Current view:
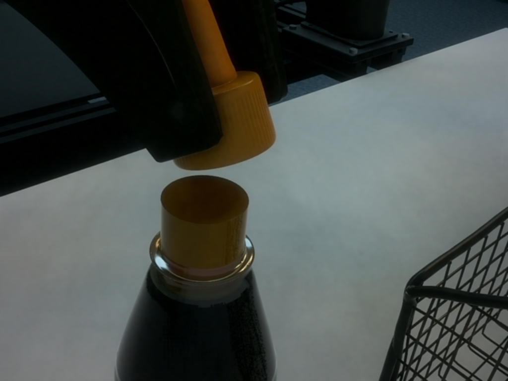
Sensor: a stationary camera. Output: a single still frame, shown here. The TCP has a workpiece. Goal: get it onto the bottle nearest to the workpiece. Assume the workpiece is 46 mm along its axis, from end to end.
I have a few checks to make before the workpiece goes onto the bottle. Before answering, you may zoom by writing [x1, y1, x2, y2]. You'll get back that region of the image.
[90, 0, 400, 310]
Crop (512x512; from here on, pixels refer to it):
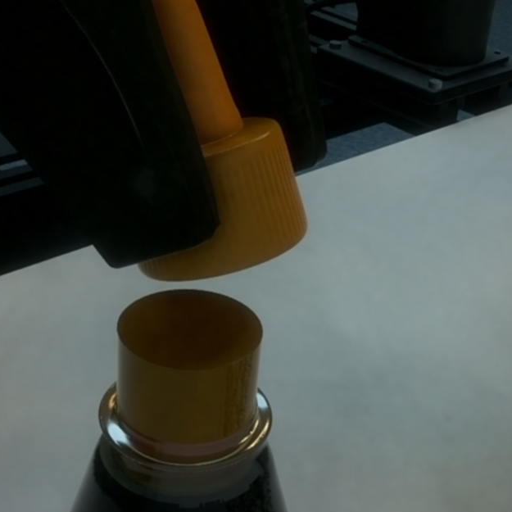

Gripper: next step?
Swing the workpiece's top 17° right and 11° towards the camera, pivoting on its leading end. Shift the workpiece 5.0 mm left and 13.4 mm towards the camera. Then guide it straight on.
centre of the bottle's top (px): (190, 327)
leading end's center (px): (223, 247)
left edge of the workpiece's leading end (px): (138, 267)
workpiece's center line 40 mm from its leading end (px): (165, 22)
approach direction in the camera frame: [-0.08, 0.84, 0.54]
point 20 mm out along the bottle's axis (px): (195, 224)
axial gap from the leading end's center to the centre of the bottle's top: 8.7 mm
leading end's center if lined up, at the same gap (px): (192, 284)
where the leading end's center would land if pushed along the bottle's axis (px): (220, 288)
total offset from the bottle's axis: 14.3 mm
